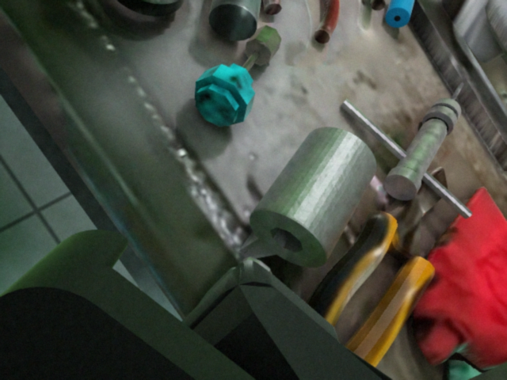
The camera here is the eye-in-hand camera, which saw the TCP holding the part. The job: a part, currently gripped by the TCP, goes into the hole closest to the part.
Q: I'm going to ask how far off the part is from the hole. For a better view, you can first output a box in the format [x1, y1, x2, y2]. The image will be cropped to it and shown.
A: [210, 190, 310, 290]
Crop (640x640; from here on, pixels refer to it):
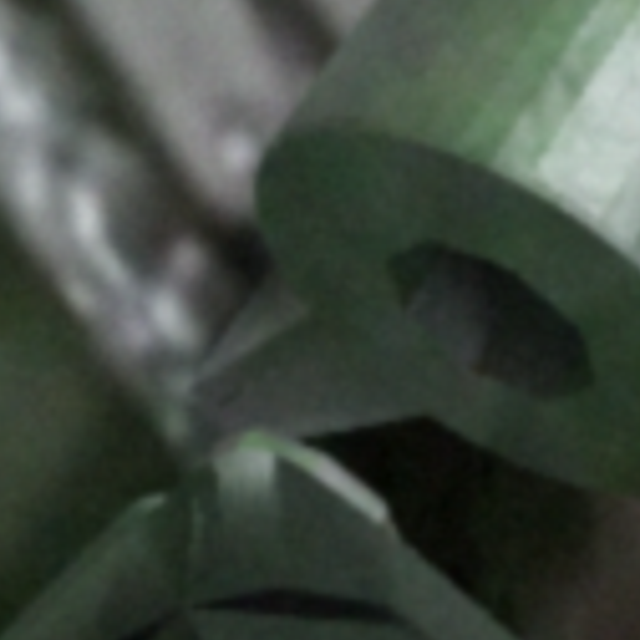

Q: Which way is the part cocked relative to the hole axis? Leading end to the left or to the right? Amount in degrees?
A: Left, 1°

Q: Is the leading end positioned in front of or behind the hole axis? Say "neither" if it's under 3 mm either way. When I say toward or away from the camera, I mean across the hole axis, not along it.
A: In front
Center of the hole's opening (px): (490, 321)
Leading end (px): (316, 488)
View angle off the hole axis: 64°
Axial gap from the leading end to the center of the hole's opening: 16.9 mm
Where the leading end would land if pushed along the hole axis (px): (463, 265)
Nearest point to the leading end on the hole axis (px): (348, 543)
